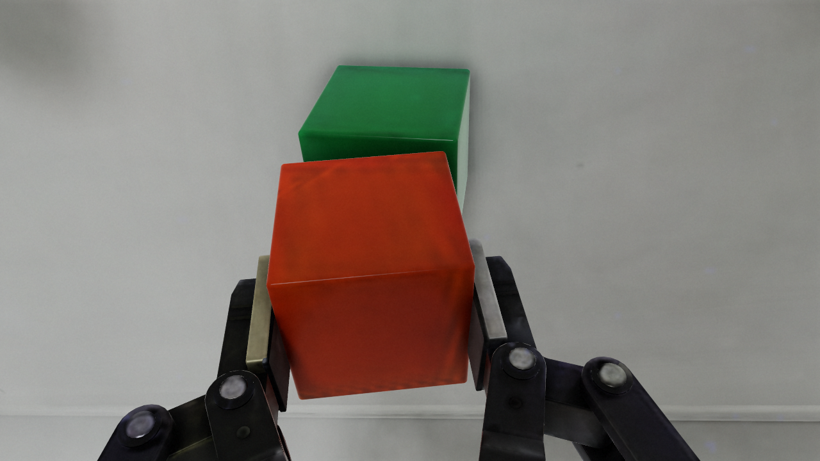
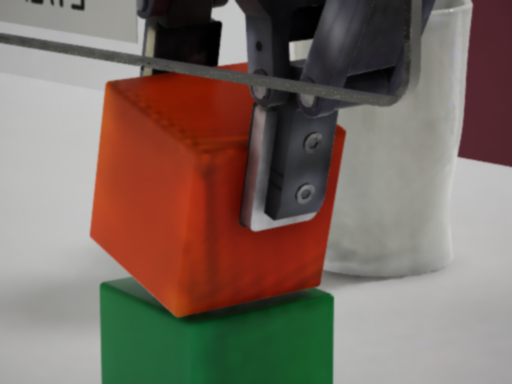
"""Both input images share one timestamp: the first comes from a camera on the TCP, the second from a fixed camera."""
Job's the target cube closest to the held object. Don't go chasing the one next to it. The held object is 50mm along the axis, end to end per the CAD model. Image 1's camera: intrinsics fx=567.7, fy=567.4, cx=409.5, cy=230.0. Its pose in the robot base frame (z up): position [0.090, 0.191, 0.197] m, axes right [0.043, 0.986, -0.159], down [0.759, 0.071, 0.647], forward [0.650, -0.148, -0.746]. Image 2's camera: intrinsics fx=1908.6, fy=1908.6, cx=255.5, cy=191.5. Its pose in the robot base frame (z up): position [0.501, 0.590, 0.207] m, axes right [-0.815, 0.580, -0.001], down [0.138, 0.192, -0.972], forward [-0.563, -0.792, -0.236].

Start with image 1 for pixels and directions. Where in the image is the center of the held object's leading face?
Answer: [369, 218]

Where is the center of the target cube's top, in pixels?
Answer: [381, 199]

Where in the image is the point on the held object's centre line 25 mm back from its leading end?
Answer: [373, 272]

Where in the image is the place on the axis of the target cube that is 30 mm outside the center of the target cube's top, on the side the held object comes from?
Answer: [360, 261]

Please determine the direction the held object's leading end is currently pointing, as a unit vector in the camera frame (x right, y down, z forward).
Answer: [-0.10, -0.66, 0.75]

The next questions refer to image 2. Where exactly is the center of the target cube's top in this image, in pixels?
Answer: [215, 287]

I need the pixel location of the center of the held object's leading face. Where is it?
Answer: [203, 262]

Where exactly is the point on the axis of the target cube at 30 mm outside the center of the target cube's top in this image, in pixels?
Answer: [214, 186]

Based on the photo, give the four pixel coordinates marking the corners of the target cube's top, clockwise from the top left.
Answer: [96, 281], [235, 255], [337, 293], [193, 324]

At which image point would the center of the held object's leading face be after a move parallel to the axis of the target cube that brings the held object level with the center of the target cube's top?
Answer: [204, 286]

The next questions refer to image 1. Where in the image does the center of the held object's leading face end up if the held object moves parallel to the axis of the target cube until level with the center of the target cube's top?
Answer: [374, 204]

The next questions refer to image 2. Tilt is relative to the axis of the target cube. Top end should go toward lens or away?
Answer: away

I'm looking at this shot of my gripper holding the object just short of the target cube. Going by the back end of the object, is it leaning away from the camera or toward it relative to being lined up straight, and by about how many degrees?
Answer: Toward the camera, 13°

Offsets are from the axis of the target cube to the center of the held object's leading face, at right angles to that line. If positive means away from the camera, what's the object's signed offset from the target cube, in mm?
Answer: +0.8 mm

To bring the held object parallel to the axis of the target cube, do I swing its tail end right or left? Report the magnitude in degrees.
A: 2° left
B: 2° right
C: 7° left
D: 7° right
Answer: C

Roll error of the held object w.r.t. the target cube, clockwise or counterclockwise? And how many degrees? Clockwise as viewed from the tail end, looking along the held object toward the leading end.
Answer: 1° clockwise

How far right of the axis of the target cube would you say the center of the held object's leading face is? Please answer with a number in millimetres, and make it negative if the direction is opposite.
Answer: -3.3

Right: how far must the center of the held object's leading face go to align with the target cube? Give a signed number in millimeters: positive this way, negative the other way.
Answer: 3.3

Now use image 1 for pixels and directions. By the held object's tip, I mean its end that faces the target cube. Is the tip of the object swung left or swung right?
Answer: It's swung left.

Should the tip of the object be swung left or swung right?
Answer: It should be swung right.

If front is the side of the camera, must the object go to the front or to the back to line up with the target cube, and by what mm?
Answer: To the front, 3.0 mm.

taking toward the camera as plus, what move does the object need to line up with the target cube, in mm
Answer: +3.0 mm
